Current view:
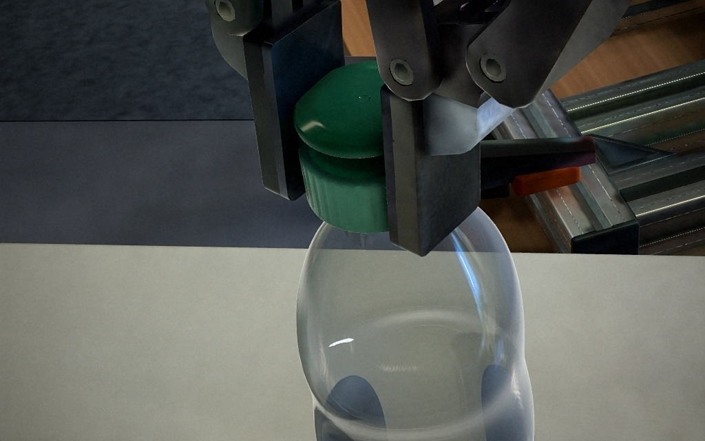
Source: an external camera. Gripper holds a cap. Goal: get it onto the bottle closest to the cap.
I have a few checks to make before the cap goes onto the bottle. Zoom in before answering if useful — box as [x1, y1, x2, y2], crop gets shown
[170, 80, 520, 430]
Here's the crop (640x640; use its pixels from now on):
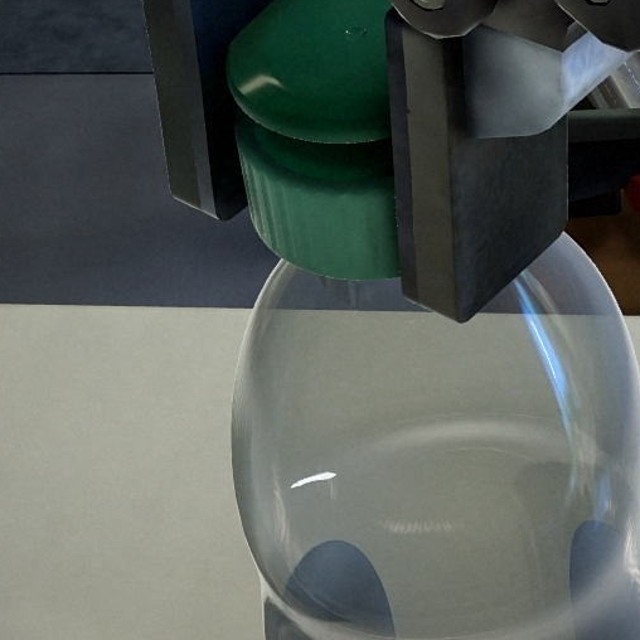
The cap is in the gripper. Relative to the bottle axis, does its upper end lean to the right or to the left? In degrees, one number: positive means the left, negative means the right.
0
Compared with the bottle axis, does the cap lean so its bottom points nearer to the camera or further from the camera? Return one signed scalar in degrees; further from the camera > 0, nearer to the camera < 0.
0
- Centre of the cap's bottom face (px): (381, 189)
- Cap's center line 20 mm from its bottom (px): (358, 49)
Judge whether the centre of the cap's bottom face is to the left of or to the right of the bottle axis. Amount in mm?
Left, 2 mm
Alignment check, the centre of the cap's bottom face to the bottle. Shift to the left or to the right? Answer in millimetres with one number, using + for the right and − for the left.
2
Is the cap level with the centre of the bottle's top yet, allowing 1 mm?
No
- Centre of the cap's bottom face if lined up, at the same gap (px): (397, 153)
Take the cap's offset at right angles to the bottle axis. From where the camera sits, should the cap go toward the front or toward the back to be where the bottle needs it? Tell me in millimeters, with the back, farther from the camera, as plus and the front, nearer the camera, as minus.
+6 mm
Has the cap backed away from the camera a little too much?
No
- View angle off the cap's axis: 49 deg
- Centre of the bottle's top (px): (411, 246)
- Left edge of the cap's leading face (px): (250, 210)
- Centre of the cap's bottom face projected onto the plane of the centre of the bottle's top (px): (395, 283)
